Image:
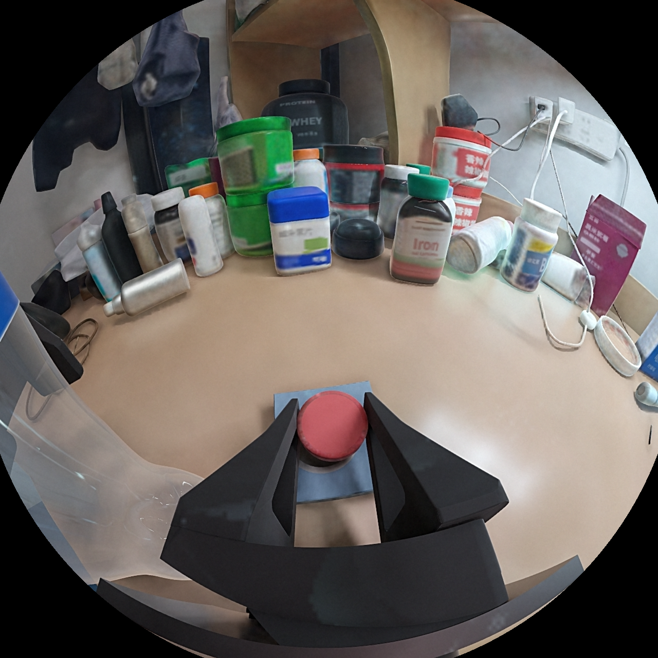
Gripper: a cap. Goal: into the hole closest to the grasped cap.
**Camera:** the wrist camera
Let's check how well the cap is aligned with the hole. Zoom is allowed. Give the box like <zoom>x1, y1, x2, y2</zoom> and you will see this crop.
<zoom>250, 370, 420, 540</zoom>
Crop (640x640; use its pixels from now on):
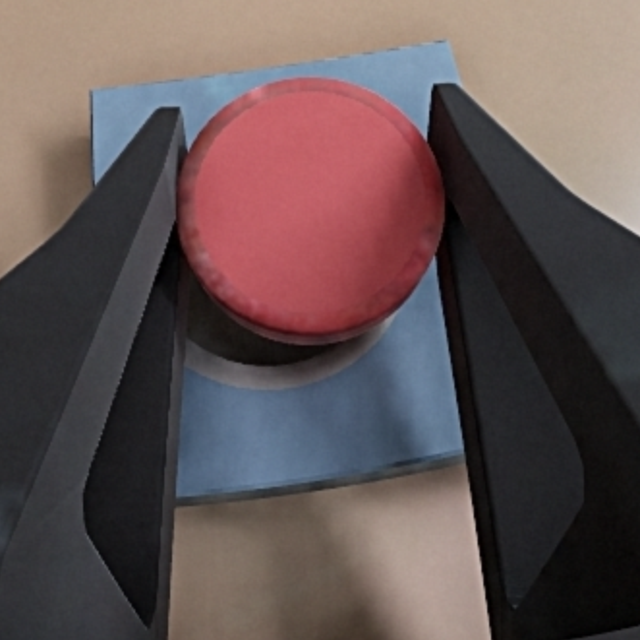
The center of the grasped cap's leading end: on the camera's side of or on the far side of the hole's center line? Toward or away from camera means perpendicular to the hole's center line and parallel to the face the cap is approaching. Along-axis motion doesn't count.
Camera's side
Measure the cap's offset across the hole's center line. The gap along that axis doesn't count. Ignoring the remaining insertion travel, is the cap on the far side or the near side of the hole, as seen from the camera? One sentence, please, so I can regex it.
It is on the near side.
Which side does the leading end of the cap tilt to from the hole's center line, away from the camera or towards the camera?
Away
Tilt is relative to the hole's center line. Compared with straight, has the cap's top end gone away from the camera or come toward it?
Toward
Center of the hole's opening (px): (267, 254)
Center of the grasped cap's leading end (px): (309, 225)
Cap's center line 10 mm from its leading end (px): (309, 212)
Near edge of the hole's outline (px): (280, 365)
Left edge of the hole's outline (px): (151, 265)
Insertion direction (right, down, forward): [0.03, 0.72, 0.70]
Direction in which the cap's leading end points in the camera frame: [0.01, 0.55, 0.83]
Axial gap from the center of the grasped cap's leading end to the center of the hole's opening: 1.21 cm
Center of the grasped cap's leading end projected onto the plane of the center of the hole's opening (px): (311, 256)
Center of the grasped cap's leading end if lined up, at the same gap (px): (262, 223)
